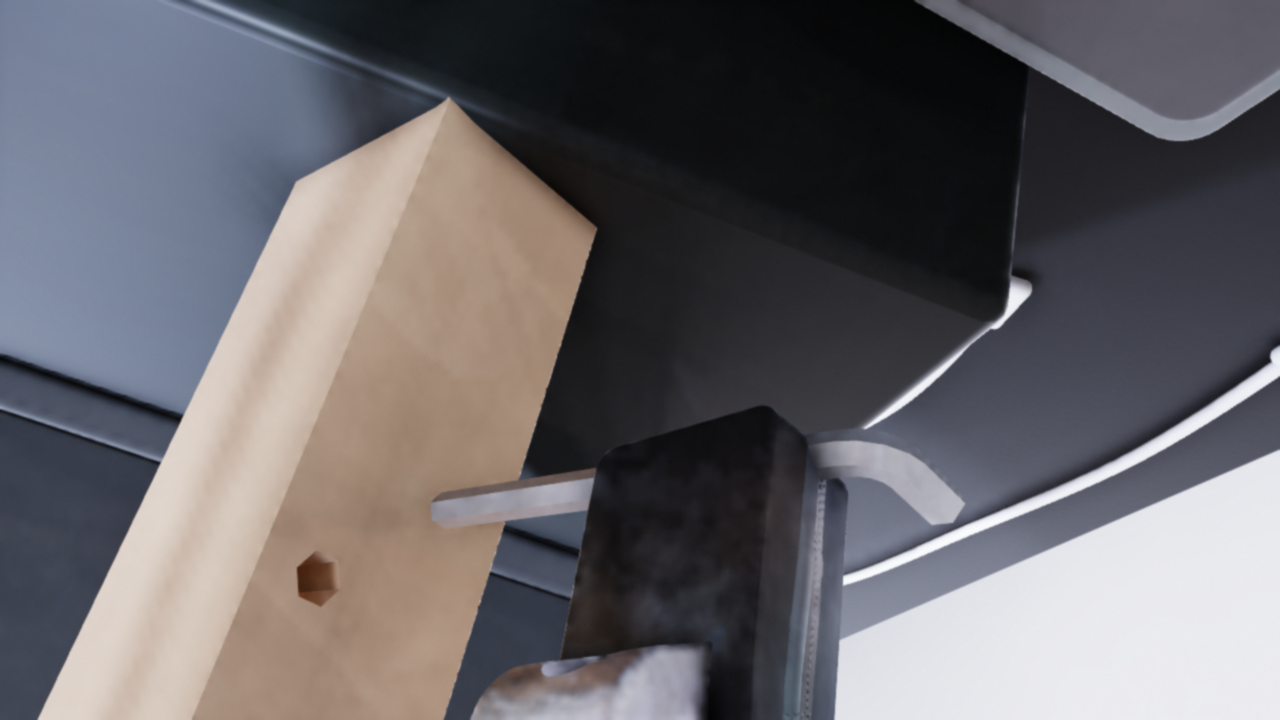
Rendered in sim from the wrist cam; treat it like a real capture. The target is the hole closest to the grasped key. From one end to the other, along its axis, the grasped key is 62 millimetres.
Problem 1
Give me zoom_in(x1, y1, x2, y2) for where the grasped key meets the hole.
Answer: zoom_in(240, 290, 670, 720)
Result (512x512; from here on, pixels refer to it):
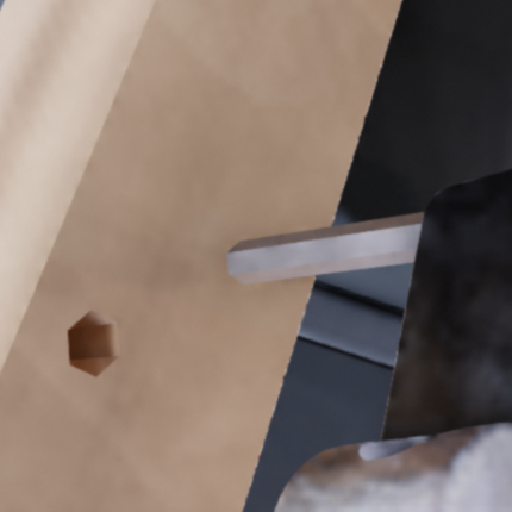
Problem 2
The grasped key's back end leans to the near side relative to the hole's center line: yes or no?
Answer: no
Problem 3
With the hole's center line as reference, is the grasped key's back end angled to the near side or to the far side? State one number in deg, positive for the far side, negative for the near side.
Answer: +3.0
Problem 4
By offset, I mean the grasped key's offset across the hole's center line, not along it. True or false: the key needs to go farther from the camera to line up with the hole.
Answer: True
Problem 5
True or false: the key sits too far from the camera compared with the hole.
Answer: False
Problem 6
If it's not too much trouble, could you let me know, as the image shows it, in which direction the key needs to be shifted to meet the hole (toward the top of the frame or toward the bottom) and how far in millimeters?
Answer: Toward the bottom of the frame, 7 mm
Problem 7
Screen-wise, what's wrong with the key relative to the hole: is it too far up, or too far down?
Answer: It's too far up on the screen.
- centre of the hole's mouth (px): (93, 343)
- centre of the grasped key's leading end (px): (241, 262)
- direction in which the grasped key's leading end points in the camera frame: [-0.76, 0.17, 0.62]
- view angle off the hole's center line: 31.8°
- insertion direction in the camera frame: [-0.73, 0.18, 0.66]
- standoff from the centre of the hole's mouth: 32 mm
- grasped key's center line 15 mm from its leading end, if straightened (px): (339, 247)
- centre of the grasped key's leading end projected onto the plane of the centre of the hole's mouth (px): (72, 288)
